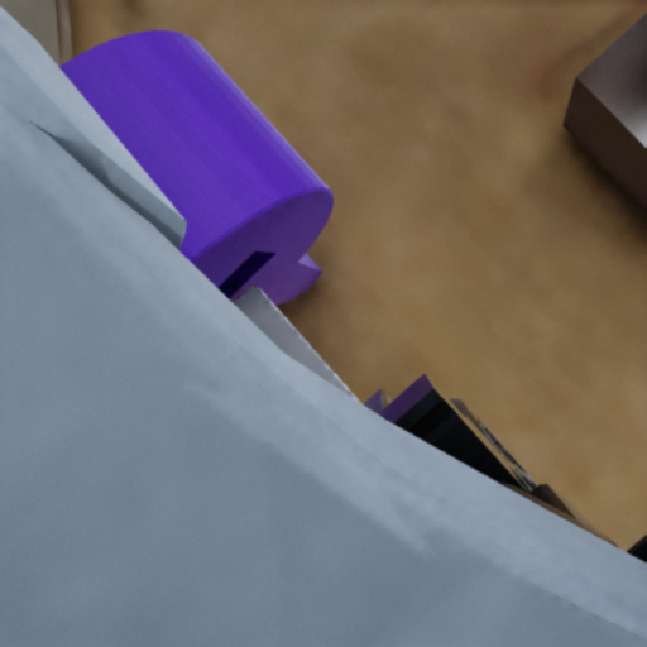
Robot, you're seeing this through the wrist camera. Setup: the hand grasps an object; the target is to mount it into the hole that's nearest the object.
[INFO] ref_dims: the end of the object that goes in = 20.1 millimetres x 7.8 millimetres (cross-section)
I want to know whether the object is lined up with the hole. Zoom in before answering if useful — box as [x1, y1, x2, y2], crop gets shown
[90, 160, 310, 380]
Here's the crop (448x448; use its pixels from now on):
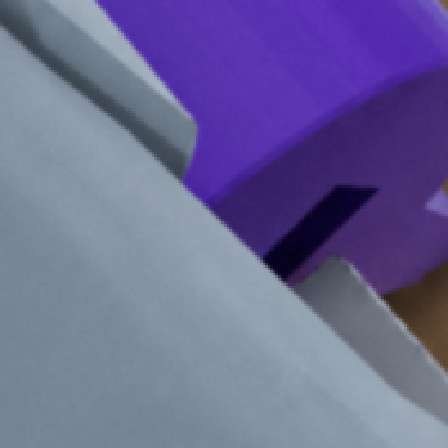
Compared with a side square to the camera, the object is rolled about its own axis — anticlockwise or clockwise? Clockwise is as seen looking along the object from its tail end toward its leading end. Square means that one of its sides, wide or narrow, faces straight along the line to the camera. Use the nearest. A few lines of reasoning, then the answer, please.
Across its leading end, its midline runs from [193, 384] to [339, 254]
Square to the camera, that would run from [190, 383] to [341, 256]
So it's rolled about 7° anticlockwise
So: Anticlockwise
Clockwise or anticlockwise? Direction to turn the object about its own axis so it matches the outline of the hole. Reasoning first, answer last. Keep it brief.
Across its leading end, its midline runs from [193, 384] to [339, 254]
Matched to the hole, that would run from [201, 385] to [332, 251]
So it's rolled about 13° clockwise
So: Anticlockwise
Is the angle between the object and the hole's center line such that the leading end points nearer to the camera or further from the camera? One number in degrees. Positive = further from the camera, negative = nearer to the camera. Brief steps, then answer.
If it were straight, the object would be seen about 78° from end-on
It's seen about 74° from end-on
Its tail end leans 78 - 74 = 4° nearer to the camera, so its leading end points further from the camera
So: 4
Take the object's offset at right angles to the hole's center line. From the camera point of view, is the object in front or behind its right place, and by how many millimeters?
Behind, 2.6 mm
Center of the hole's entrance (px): [271, 272]
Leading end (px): [266, 319]
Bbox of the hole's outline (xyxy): [157, 185, 380, 360]
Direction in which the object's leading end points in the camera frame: [-0.65, -0.74, 0.18]
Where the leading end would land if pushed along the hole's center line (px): [249, 299]
